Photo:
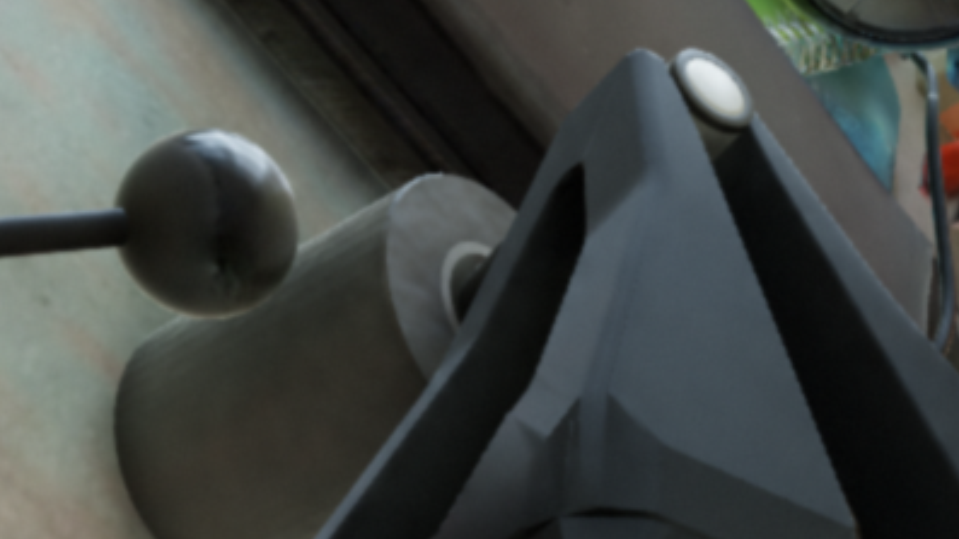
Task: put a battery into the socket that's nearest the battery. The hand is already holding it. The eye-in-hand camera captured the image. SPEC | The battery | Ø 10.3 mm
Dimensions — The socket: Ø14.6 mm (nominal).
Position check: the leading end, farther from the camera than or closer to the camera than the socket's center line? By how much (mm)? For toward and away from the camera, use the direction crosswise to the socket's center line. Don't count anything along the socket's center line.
closer, 3.6 mm
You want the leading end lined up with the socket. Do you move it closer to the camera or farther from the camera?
farther
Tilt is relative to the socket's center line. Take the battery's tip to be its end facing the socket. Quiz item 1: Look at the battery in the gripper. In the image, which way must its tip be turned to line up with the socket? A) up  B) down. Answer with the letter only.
A
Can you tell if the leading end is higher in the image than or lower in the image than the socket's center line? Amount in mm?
lower, 0.8 mm
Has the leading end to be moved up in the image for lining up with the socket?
yes
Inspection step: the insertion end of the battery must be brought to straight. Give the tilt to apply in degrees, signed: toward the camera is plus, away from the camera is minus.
9°
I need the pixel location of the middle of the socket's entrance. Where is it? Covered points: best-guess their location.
x=492, y=310
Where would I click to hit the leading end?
x=487, y=321
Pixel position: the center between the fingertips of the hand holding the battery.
x=659, y=111
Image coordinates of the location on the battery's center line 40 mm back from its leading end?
x=692, y=111
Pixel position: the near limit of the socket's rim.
x=460, y=326
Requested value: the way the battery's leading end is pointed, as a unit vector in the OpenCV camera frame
[-0.57, 0.64, 0.51]
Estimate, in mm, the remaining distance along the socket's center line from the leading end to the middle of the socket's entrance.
1.1 mm
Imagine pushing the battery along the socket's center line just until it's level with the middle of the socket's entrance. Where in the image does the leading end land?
x=479, y=324
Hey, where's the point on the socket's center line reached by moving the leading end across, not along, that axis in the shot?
x=499, y=306
